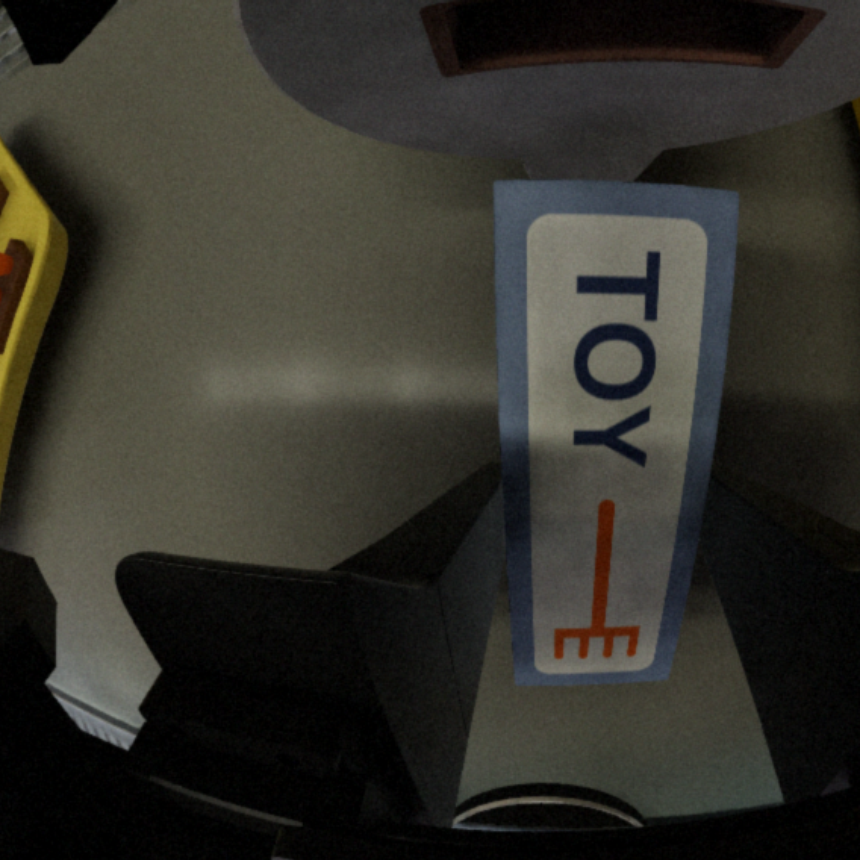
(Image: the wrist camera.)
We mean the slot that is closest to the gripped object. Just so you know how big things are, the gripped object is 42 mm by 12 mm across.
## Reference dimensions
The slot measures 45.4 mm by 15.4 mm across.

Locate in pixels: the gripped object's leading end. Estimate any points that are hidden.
x=616, y=182
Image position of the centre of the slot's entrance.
x=629, y=28
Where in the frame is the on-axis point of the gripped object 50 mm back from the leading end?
x=606, y=441
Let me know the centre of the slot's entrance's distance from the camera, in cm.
7.4 cm
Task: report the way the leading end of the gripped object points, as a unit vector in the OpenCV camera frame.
[0.01, -0.91, -0.42]
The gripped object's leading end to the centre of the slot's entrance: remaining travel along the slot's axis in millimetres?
12.8 mm
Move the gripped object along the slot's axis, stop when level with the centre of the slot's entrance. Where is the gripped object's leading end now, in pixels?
x=606, y=120
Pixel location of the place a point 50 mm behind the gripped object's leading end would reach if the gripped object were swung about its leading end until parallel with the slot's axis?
x=648, y=463
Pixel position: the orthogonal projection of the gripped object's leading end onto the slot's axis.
x=645, y=107
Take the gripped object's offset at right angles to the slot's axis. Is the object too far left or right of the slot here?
left
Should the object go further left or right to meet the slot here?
right
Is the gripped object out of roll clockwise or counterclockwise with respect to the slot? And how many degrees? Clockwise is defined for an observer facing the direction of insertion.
counterclockwise, 1°
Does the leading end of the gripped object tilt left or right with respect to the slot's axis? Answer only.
right
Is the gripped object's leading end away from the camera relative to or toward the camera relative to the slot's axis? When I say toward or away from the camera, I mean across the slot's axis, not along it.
away
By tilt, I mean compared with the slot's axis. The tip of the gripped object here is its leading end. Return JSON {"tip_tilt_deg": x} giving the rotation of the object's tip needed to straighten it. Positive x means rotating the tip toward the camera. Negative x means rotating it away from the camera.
{"tip_tilt_deg": -15}
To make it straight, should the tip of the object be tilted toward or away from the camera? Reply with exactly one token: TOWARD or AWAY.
AWAY
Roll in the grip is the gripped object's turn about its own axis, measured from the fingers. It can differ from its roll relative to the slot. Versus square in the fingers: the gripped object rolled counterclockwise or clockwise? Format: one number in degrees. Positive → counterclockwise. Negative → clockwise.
0
